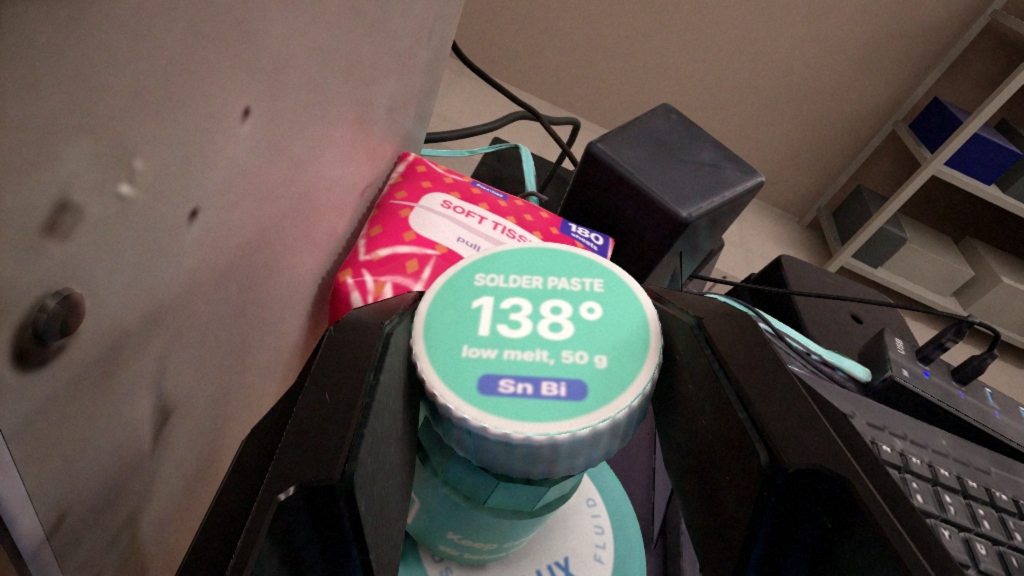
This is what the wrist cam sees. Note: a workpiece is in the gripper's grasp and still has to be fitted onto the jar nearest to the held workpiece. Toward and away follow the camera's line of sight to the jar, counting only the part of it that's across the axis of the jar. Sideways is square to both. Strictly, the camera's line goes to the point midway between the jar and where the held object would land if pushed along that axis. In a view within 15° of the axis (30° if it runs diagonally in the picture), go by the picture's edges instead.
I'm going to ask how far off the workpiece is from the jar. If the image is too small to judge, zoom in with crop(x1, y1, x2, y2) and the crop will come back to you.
crop(330, 206, 700, 576)
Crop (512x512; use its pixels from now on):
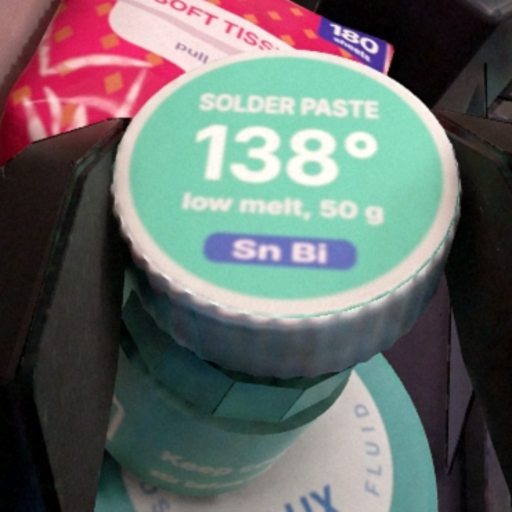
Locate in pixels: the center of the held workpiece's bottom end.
(283, 228)
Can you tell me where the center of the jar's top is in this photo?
(261, 268)
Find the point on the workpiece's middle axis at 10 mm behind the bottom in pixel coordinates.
(285, 175)
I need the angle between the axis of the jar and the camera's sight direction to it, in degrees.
41°
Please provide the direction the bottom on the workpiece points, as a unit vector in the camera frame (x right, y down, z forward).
[0.01, 0.69, 0.73]
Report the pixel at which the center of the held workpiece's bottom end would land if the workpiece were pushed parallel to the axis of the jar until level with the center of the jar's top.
(258, 268)
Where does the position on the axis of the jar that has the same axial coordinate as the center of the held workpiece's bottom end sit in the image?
(286, 228)
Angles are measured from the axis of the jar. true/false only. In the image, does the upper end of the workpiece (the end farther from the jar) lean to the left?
true
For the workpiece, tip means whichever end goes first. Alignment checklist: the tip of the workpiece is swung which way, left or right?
right
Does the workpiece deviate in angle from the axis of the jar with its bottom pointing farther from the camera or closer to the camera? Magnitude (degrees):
farther, 13°
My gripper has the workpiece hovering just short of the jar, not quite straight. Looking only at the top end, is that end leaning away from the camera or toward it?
Toward the camera.
